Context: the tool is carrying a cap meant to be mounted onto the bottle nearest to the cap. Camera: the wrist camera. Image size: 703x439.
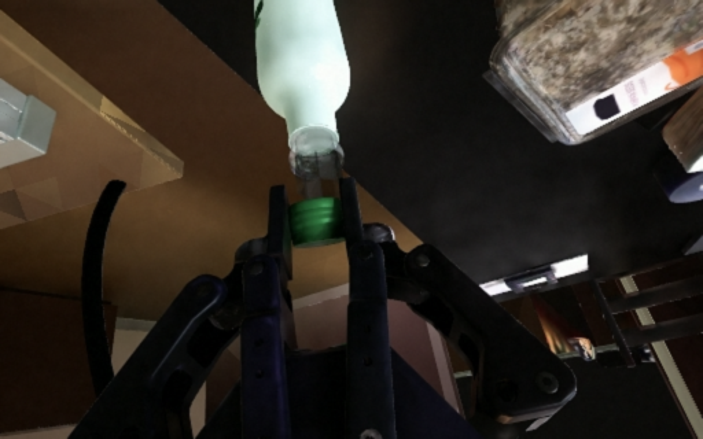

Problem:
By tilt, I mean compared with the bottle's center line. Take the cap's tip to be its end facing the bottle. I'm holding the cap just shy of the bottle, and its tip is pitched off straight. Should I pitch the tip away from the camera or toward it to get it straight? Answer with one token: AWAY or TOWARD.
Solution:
AWAY
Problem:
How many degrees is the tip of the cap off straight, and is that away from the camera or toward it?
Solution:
17°, toward the camera
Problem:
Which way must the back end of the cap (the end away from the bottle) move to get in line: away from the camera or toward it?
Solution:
Toward it
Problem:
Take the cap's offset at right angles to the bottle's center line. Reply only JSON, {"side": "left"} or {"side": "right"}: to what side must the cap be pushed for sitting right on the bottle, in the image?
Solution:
{"side": "right"}
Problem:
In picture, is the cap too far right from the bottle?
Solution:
No
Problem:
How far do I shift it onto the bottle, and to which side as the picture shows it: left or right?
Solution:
3 mm to the right
